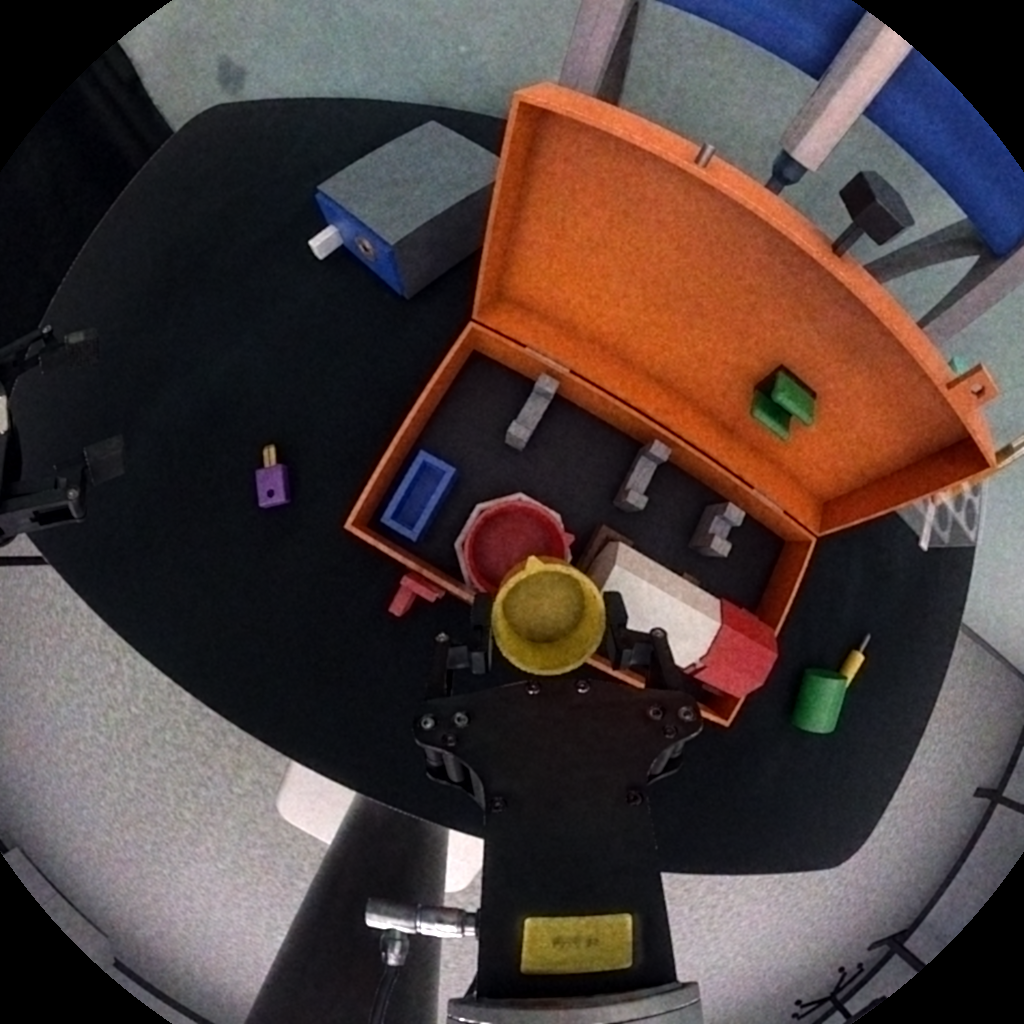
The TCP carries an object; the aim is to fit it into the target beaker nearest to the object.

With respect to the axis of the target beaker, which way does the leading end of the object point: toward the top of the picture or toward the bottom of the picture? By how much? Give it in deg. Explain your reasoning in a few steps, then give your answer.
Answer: Leading end at (543, 602)
30 mm back along its center line: (547, 614)
If it were straight, that would be at (552, 612)
The difference has a component of 2.0 px toward the bottom of the picture
At about 2.2 px/mm, that's 2.0 / 2.2 = 0.9 mm
Its tail end leans asin(0.9 / 30) = 2° that way, so its leading end points toward the top of the picture
Final answer: up, 2°
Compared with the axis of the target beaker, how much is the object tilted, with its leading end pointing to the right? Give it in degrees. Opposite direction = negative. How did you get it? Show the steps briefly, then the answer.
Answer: Leading end at (543, 602)
30 mm back along its center line: (547, 614)
If it were straight, that would be at (552, 612)
The difference has a component of 5.0 px to the left
At about 2.23 px/mm, that's 5.0 / 2.23 = 2.2 mm
Its tail end leans asin(2.2 / 30) = 4° that way, so its leading end points to the right
Final answer: +4
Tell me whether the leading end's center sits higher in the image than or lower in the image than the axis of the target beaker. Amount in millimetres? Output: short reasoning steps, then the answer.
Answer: Leading end at (543, 602), target beaker at (516, 552)
Gap along the axis ≈ 8.9 mm
Pushed straight in, it lands at (541, 600)
Its miss has a component of 47.6 px toward the bottom of the picture
Scale that way ≈ 1.87 px/mm
Offset = 47.6 / 1.87 = 25.5 mm
Final answer: lower, 25.5 mm
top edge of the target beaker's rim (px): (516, 504)
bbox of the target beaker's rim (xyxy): [468, 504, 563, 600]
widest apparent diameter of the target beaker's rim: 96 px
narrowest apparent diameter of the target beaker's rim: 93 px
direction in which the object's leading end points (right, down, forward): [0.02, 0.03, 1.00]
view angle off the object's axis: 11°
